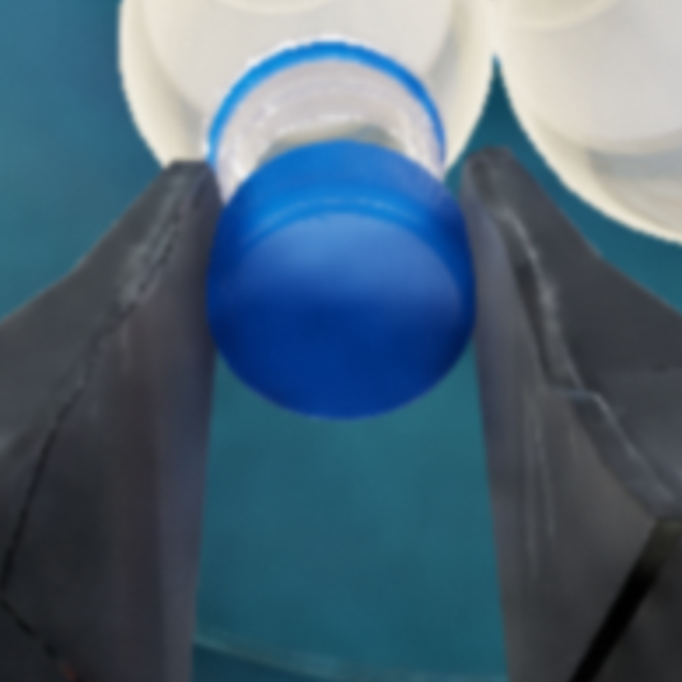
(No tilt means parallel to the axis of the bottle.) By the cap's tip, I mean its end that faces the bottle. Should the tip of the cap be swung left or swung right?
It should be swung left.
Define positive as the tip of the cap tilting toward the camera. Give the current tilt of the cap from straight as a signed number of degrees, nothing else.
-3
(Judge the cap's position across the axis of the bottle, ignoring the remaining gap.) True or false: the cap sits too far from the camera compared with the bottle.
True
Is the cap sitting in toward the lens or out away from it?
out
